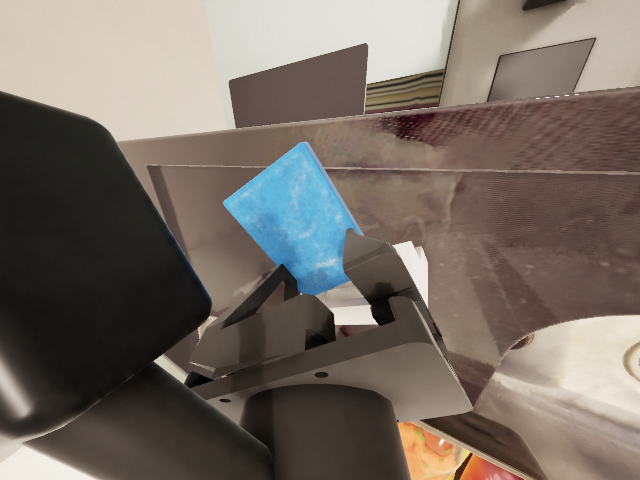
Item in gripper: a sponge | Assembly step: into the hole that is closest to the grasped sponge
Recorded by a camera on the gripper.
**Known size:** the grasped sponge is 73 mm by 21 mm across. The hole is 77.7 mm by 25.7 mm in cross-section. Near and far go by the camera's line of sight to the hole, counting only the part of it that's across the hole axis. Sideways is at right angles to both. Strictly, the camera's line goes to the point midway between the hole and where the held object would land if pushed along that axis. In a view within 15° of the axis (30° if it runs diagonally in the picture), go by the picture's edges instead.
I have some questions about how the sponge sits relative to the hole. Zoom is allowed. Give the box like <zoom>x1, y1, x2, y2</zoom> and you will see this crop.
<zoom>230, 60, 490, 320</zoom>
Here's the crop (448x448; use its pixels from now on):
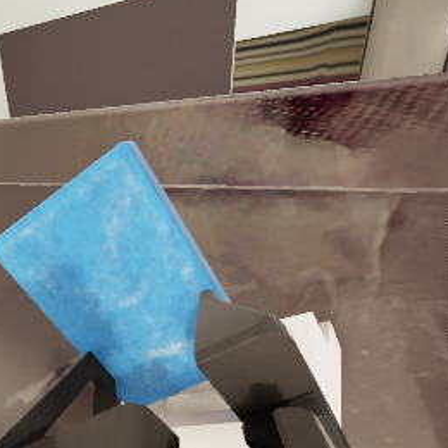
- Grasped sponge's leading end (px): (190,375)
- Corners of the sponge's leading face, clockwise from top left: (137,387), (251,336), (259,360), (132,414)
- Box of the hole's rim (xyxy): [142, 361, 273, 417]
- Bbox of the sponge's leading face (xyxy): [132, 336, 259, 414]
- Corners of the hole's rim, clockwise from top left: (155,382), (273,361), (271,404), (142,417)
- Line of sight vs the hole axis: 48 degrees
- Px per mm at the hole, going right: 1.8
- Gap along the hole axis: 16 mm
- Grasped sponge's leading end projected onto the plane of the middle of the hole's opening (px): (205,393)

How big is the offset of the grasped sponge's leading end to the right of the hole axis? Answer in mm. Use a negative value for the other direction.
0

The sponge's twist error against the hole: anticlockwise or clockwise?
The twist error is anticlockwise.

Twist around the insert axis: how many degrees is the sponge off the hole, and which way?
18°, counterclockwise

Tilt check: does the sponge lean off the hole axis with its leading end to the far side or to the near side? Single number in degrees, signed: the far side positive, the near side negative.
-4

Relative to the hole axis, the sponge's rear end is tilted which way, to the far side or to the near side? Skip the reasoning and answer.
Far side
